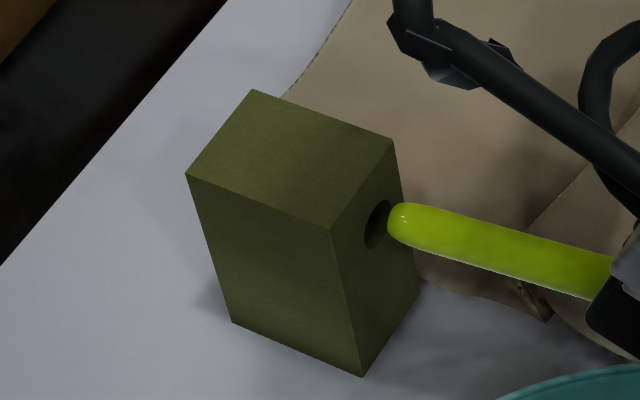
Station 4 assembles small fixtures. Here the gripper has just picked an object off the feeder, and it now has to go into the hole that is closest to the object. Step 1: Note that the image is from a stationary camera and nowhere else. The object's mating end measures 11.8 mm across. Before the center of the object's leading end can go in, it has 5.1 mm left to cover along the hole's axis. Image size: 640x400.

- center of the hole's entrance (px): (377, 224)
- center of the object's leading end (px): (392, 218)
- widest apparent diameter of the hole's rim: 52 px
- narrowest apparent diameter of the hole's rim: 21 px
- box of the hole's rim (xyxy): [364, 199, 391, 249]
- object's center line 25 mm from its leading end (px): (479, 243)
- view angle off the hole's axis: 66°
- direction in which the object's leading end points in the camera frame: [-0.88, -0.25, 0.40]
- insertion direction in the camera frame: [-0.84, -0.32, 0.43]
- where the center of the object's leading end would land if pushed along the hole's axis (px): (376, 212)

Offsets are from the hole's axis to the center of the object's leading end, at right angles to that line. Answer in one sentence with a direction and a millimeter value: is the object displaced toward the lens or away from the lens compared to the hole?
It is displaced 3.8 mm toward the lens.

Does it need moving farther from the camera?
Yes.

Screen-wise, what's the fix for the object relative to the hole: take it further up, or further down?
Take it further down on the screen.

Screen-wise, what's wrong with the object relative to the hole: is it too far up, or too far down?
It's too far up on the screen.

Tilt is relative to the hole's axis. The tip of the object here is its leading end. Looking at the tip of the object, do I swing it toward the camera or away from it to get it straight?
Away
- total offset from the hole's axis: 4.8 mm
